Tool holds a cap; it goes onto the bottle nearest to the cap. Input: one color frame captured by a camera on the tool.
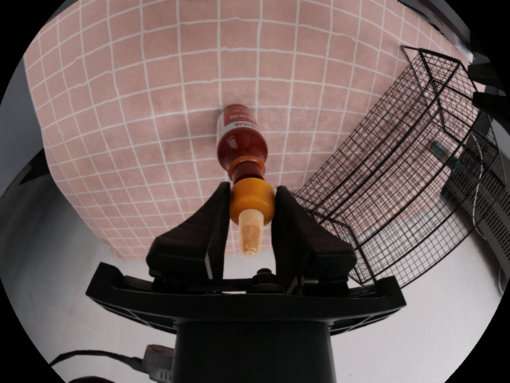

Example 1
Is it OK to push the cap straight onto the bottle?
Not yet. Swing the cap's tail end 8° to the right and 5° further from the camera, pivoting on its leading end. Then push it straight on.
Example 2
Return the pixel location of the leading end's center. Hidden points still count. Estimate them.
[252, 195]
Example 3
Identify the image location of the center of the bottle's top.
[249, 185]
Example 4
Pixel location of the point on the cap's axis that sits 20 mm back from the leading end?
[252, 215]
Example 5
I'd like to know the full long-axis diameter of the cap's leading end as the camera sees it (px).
45
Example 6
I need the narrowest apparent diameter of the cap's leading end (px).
34
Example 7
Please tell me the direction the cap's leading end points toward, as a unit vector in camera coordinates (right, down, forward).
[-0.01, -0.62, 0.78]
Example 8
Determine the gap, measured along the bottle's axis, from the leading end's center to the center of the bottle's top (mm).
11.2
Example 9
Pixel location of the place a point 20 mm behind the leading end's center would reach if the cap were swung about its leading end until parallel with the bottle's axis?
[256, 217]
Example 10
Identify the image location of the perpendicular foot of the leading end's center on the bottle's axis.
[251, 196]
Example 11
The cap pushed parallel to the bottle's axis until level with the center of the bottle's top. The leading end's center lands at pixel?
[249, 185]
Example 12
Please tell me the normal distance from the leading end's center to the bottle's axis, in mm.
0.5
